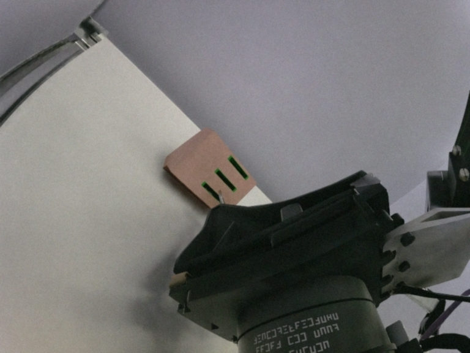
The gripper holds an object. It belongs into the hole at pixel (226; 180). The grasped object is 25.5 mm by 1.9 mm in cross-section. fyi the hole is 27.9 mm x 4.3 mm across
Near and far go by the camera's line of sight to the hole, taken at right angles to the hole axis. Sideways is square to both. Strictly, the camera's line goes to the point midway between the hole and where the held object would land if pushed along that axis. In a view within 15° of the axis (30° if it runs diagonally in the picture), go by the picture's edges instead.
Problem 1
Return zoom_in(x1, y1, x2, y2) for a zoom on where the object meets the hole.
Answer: zoom_in(190, 160, 290, 260)
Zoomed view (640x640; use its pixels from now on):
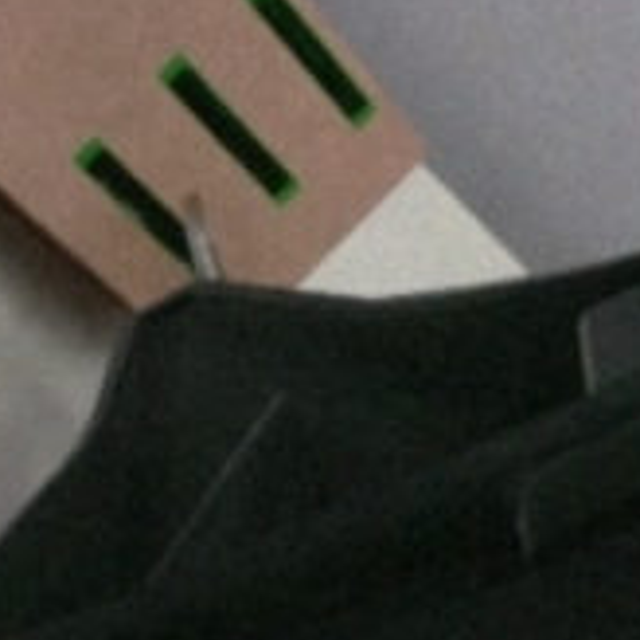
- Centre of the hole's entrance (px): (232, 133)
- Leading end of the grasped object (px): (210, 249)
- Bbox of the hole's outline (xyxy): [166, 63, 293, 199]
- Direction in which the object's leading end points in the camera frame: [-0.11, -0.42, 0.90]
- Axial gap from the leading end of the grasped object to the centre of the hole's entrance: 8 mm
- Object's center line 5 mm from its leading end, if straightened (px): (225, 264)
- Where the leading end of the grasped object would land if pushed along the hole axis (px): (188, 225)
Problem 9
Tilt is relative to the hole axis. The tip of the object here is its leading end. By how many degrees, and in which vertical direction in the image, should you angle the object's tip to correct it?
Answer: 16.9° down
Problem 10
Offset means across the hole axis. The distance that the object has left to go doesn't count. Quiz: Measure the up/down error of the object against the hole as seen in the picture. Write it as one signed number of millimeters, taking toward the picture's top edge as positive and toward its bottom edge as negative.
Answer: -14 mm
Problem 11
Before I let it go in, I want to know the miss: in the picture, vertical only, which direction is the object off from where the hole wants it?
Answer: Down
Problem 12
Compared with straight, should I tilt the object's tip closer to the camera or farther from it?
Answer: Closer to the camera.
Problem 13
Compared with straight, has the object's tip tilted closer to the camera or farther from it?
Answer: Farther from the camera.
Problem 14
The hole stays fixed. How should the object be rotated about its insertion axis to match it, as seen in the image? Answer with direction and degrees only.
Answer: counterclockwise 22.5 degrees
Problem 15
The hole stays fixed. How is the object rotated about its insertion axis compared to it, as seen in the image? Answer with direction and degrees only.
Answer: clockwise 22.5 degrees
